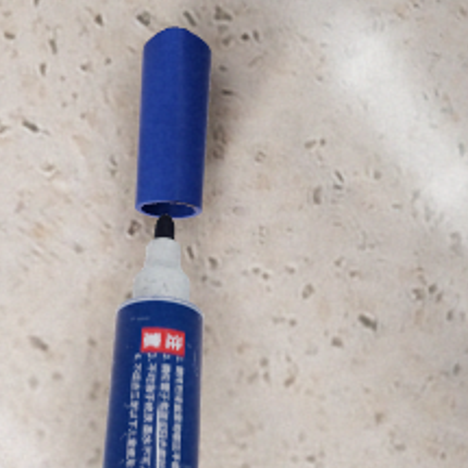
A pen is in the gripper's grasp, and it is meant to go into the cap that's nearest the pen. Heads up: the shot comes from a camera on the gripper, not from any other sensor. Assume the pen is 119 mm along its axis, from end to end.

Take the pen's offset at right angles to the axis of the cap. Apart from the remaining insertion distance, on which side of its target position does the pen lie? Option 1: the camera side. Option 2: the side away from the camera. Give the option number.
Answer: 1

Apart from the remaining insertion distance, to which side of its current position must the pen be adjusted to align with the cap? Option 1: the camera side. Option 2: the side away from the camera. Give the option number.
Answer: 2

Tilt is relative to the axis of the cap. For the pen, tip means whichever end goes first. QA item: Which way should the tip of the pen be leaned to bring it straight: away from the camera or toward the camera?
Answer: The tip should be leaned 23° toward the camera.

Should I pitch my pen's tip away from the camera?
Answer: No.
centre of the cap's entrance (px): [168, 210]
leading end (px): [165, 215]
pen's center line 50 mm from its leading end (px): [152, 439]
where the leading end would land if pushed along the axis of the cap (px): [166, 202]
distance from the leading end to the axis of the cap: 6.5 mm
